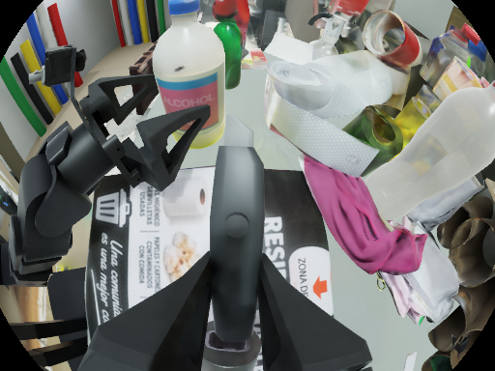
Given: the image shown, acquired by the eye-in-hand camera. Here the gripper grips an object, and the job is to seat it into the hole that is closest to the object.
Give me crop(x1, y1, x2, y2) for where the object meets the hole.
crop(140, 201, 310, 371)
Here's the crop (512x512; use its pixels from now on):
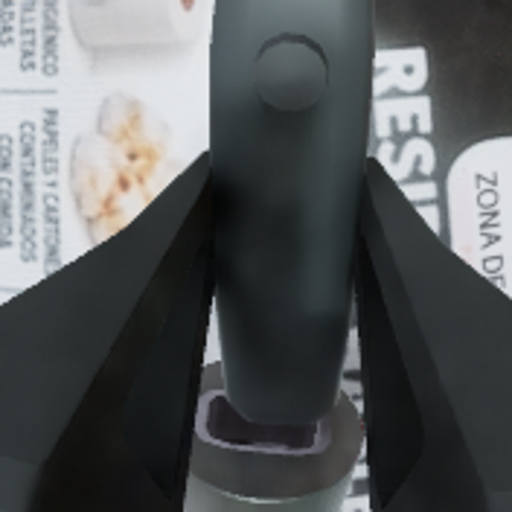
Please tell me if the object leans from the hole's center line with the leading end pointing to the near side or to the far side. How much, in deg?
0 deg
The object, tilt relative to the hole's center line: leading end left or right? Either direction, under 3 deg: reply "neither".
right
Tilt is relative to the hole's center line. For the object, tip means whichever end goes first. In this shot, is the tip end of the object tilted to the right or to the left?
It's tilted to the right.
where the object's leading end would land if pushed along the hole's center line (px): [280, 415]
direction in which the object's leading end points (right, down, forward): [-0.05, 0.99, 0.09]
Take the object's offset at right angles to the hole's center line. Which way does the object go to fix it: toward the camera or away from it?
Toward the camera, 3 mm.
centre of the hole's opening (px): [263, 421]
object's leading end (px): [281, 410]
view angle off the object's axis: 39 deg
